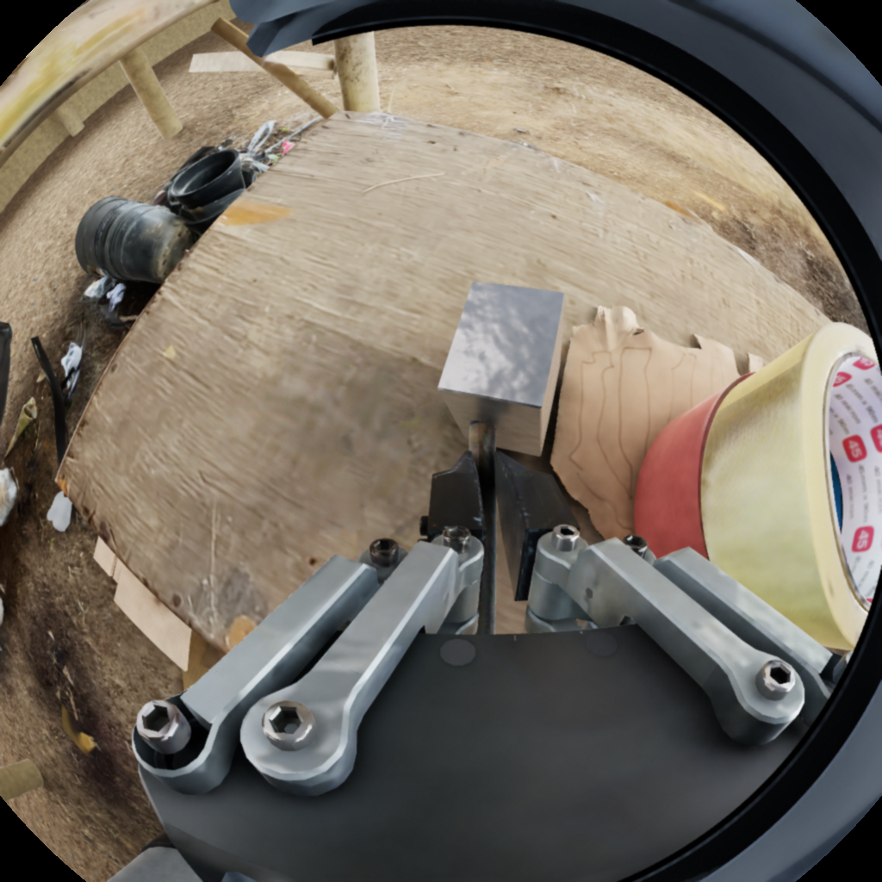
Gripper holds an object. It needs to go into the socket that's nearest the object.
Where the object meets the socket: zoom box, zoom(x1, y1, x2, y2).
zoom(410, 370, 550, 510)
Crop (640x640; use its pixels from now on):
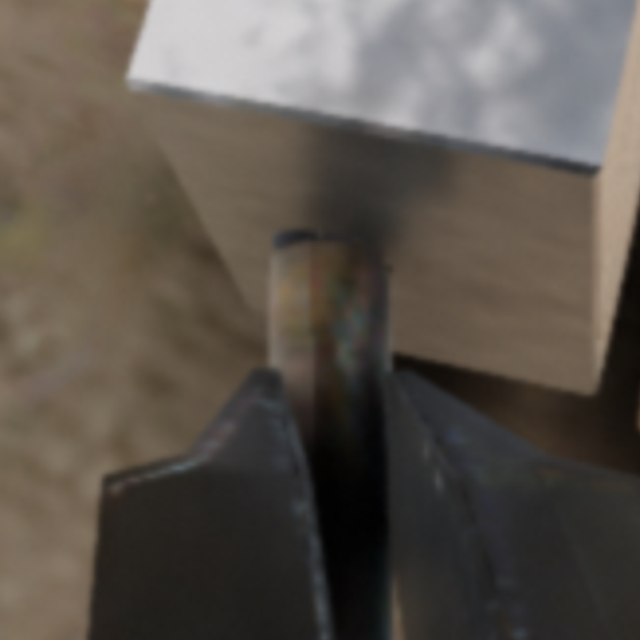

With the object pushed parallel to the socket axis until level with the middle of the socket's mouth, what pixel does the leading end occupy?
(331, 234)

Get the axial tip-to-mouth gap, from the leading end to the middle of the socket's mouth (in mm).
1 mm

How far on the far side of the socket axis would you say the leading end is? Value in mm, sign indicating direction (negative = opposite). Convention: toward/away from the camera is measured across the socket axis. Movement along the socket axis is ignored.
-5

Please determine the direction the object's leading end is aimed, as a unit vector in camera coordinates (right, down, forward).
[0.02, -0.97, 0.26]

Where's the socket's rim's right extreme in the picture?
(391, 272)

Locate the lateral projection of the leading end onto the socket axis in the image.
(328, 265)

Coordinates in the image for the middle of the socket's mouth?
(331, 255)

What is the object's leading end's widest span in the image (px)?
115 px

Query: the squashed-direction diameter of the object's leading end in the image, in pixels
35 px

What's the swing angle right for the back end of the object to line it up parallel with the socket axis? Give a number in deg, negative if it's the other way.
-15

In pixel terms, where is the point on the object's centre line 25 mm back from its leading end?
(330, 570)
